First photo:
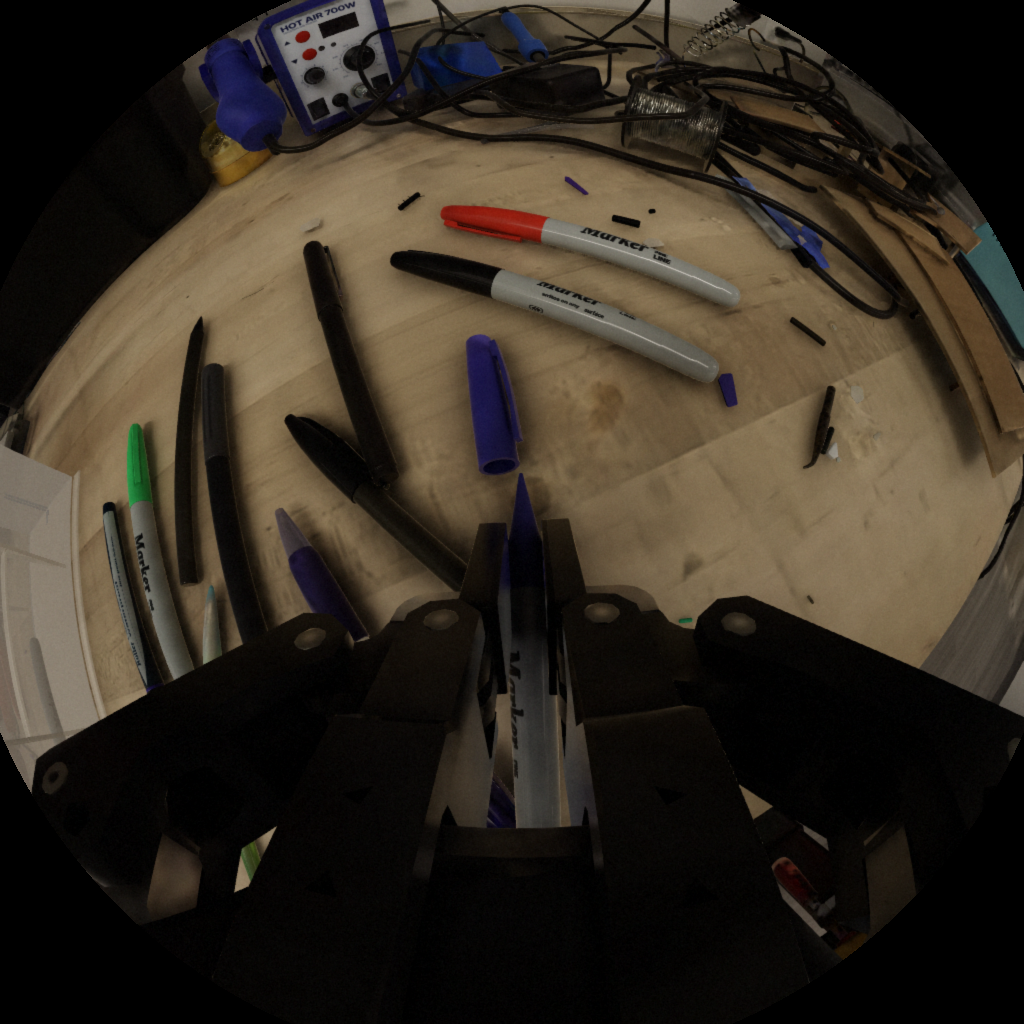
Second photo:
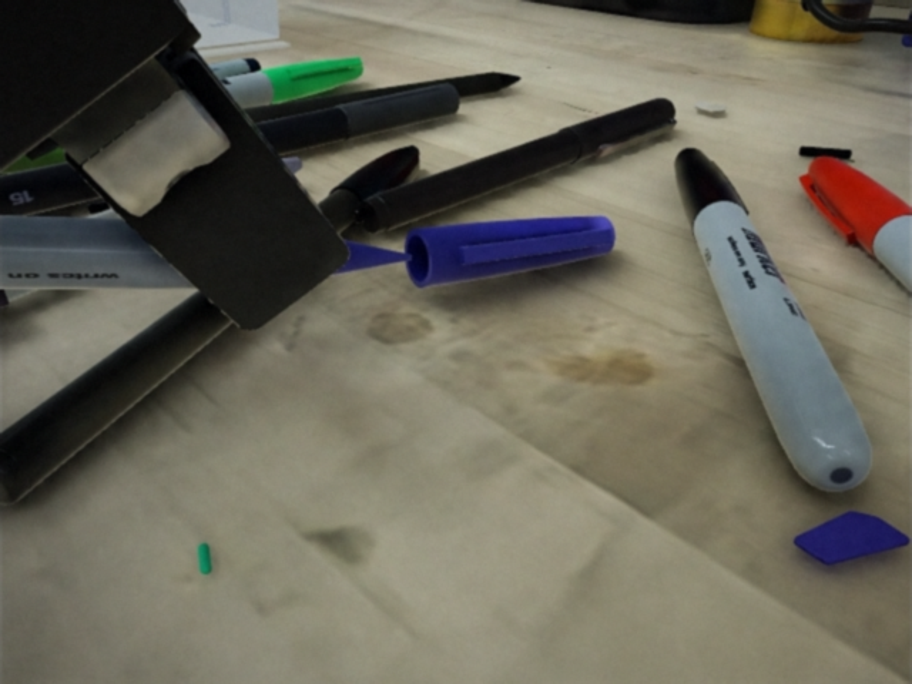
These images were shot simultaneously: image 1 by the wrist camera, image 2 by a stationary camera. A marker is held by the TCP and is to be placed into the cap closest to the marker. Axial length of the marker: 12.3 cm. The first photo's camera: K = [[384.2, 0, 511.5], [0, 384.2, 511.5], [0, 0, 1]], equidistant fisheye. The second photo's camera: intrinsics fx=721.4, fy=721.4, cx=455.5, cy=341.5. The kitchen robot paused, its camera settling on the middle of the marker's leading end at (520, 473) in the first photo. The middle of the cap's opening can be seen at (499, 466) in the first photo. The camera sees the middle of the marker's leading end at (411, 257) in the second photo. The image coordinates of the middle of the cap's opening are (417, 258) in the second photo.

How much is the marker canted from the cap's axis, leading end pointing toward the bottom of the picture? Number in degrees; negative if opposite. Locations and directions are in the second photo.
7.2

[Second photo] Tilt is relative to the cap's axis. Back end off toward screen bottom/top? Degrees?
Toward screen top, 7.2°

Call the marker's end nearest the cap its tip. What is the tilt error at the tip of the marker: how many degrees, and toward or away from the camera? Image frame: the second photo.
4.0° toward the camera

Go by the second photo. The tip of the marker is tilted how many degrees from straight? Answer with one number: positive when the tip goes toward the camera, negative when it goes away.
+4.0°

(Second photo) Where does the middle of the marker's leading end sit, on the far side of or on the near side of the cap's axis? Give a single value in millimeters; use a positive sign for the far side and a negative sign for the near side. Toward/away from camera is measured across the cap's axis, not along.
-6
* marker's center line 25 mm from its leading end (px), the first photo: (526, 562)
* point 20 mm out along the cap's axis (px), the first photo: (510, 534)
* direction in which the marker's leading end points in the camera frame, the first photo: [-0.04, -0.93, 0.37]
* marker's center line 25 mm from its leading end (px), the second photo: (277, 255)
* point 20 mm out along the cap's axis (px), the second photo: (322, 270)
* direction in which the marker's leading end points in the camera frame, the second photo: [0.90, -0.04, 0.43]
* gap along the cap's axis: 5 mm
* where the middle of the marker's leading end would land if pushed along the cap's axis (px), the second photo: (432, 254)
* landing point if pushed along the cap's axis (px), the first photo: (518, 458)

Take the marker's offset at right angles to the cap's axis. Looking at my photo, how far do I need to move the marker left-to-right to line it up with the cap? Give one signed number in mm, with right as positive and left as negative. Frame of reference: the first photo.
-6 mm

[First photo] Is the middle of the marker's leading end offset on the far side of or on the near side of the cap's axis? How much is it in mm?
near side, 3 mm

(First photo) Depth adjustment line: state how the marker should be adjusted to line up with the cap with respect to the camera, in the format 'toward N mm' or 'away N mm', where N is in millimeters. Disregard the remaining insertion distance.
away 3 mm
